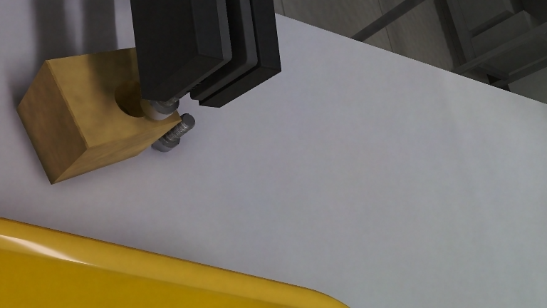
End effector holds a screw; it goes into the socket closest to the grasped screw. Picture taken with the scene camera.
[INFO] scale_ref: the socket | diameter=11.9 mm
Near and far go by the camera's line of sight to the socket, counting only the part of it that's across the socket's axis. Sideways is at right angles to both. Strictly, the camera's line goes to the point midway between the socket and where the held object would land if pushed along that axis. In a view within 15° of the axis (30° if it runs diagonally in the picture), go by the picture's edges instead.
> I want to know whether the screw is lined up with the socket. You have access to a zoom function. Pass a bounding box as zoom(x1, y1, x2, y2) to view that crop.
zoom(100, 30, 230, 160)
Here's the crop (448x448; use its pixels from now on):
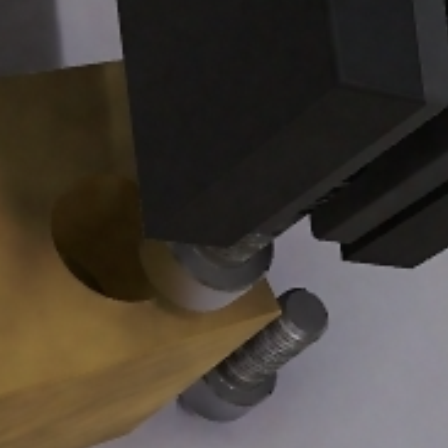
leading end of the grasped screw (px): (190, 258)
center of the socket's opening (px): (118, 237)
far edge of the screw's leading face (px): (224, 224)
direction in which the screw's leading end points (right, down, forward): [-0.63, 0.27, 0.73]
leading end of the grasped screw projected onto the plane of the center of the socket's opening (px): (177, 269)
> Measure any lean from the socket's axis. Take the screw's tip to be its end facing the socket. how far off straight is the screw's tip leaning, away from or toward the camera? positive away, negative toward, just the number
+4°
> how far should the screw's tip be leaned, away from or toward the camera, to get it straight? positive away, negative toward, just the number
-4°
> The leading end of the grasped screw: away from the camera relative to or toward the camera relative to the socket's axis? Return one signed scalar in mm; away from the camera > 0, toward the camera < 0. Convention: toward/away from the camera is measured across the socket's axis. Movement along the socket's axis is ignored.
2.0
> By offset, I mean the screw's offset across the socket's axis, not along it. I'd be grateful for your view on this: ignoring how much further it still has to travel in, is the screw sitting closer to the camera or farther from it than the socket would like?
farther
